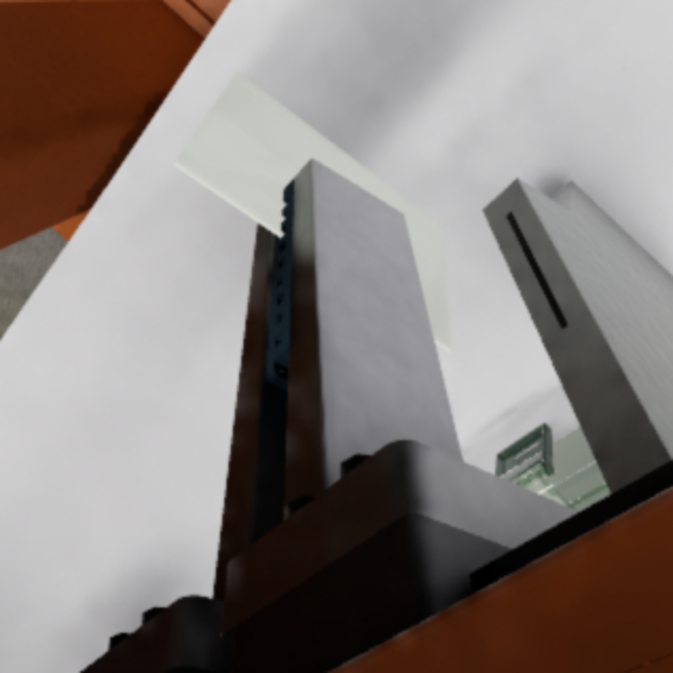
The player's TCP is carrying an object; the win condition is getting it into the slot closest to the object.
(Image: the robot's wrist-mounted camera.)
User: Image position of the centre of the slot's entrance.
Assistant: [534, 265]
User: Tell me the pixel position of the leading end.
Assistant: [448, 284]
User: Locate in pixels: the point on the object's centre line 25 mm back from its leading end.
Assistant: [359, 219]
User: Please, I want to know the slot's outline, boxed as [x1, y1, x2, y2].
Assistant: [505, 211, 568, 330]
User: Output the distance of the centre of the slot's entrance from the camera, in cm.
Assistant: 17.5 cm
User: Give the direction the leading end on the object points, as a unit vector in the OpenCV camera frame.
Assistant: [0.78, 0.58, 0.24]
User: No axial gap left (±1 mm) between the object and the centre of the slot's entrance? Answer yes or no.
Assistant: No
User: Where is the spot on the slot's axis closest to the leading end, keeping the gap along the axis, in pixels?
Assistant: [444, 214]
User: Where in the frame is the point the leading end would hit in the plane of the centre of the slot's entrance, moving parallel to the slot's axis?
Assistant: [544, 332]
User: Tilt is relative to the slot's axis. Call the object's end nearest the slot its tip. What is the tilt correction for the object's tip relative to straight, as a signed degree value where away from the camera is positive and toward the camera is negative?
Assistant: +13°
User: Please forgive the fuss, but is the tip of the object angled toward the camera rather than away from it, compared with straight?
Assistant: Yes
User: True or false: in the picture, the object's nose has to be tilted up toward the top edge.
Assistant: True
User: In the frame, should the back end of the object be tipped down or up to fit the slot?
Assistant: down
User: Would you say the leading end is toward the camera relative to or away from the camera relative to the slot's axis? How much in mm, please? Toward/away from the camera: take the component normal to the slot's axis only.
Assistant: Toward, 13 mm
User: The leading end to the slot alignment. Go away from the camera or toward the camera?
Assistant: Away
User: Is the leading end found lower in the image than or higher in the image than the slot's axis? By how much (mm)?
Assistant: Lower, 14 mm
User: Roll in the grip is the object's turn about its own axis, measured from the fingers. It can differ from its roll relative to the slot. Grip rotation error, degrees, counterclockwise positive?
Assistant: -2°
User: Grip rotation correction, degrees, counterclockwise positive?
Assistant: +2°
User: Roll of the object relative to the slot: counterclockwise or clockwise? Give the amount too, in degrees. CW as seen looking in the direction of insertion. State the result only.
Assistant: Clockwise, 3°
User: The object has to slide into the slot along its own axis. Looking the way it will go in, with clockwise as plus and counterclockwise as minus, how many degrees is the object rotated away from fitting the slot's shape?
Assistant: +3°
